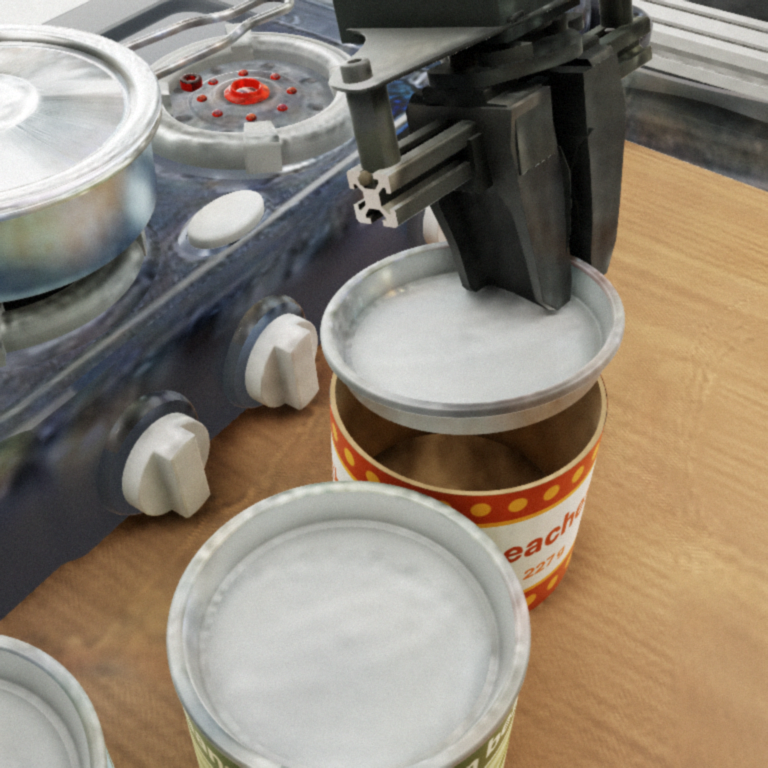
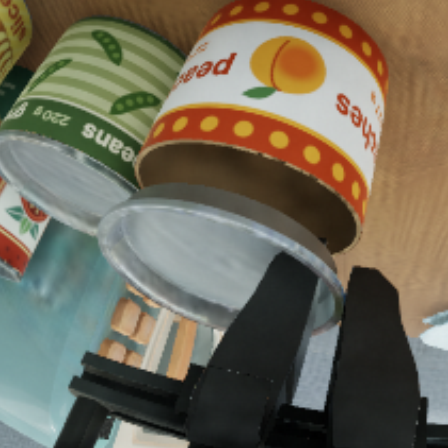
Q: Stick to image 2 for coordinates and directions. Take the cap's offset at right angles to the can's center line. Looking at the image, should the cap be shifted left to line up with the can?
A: No

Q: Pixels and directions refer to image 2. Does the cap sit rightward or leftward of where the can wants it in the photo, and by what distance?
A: Leftward, 0.8 mm

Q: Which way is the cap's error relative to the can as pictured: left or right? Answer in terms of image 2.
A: Left

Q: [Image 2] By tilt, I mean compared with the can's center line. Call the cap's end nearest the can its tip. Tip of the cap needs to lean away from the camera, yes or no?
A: No

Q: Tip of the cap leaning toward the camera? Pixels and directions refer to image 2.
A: No

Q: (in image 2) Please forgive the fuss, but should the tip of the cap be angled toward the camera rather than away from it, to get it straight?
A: Yes

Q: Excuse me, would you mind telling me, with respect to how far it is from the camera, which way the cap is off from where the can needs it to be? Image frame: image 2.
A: Too far from the camera

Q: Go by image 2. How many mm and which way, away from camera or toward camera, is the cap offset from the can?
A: 0.8 mm away from the camera.

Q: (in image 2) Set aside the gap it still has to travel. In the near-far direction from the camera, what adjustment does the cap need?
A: Move it nearer the camera.
